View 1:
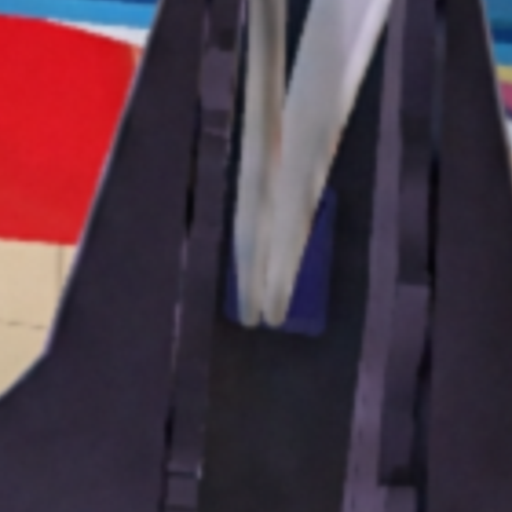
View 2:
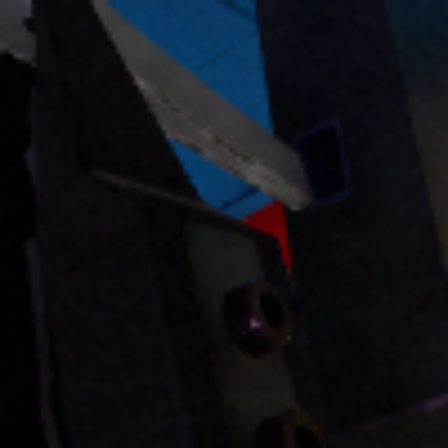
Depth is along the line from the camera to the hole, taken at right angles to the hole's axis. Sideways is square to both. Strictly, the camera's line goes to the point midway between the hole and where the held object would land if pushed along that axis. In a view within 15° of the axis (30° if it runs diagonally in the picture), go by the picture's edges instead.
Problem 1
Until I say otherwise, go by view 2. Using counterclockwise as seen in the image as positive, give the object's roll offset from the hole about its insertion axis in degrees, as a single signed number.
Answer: 9

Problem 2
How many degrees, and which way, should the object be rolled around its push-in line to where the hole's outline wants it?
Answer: 9° clockwise.

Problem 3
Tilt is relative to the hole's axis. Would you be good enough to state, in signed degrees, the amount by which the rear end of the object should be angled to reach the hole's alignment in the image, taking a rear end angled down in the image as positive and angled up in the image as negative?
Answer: -4°

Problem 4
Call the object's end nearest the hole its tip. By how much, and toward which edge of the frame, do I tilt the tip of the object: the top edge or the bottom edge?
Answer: 4° toward the bottom edge

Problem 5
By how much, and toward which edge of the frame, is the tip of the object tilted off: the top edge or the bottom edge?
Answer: 4° toward the top edge

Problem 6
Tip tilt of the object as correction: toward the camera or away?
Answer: As correction, the tip should be tilted 5° away from the camera.

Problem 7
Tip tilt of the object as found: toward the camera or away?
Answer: As found, the tip is tilted 5° toward the camera.

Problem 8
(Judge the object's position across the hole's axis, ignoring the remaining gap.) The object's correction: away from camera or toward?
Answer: Away from the camera.

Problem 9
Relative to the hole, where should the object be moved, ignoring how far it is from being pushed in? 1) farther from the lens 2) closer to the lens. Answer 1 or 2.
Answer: 1

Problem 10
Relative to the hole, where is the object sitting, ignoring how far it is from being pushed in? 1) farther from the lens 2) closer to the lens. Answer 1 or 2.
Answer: 2

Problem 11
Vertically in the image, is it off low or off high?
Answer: Low

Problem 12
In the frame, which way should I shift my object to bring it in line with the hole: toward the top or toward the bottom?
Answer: top

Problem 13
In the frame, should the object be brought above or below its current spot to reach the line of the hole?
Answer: Above
